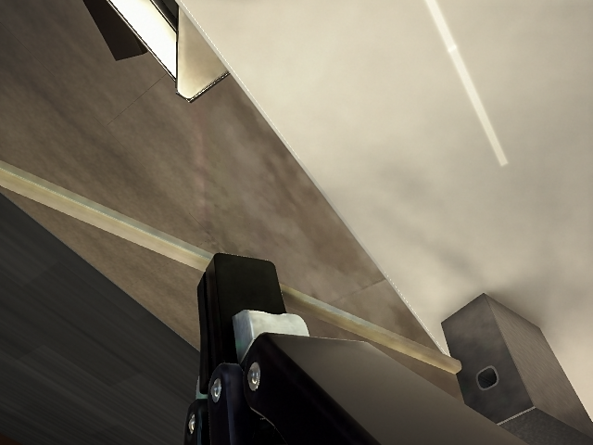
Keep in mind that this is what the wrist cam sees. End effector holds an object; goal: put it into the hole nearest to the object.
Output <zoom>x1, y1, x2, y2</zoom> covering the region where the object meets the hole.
<zoom>390, 305, 530, 445</zoom>
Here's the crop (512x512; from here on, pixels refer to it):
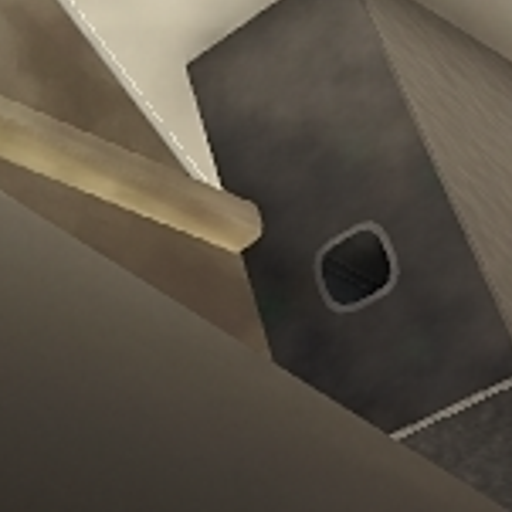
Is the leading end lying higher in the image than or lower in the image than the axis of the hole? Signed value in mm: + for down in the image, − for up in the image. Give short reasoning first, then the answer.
Leading end at [242, 227], hole at [354, 267]
Gap along the axis ≈ 16.5 mm
Pushed straight in, it lands at [350, 285]
Its miss has a component of 17.6 px down in the image
Scale that way ≈ 9.16 px/mm
Offset = 17.6 / 9.16 = 1.9 mm
Answer: 1.9
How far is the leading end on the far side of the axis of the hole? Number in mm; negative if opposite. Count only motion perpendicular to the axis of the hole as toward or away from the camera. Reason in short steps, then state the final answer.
Leading end at [242, 227], hole at [354, 267]
Gap along the axis ≈ 16.5 mm
Pushed straight in, it lands at [350, 285]
Its miss has a component of 2.6 px toward the camera
Scale that way ≈ 7.93 px/mm
Offset = 2.6 / 7.93 = 0.3 mm
Answer: -0.3
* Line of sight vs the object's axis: 49°
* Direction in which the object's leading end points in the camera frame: [0.88, 0.42, 0.23]
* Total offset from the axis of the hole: 2.0 mm
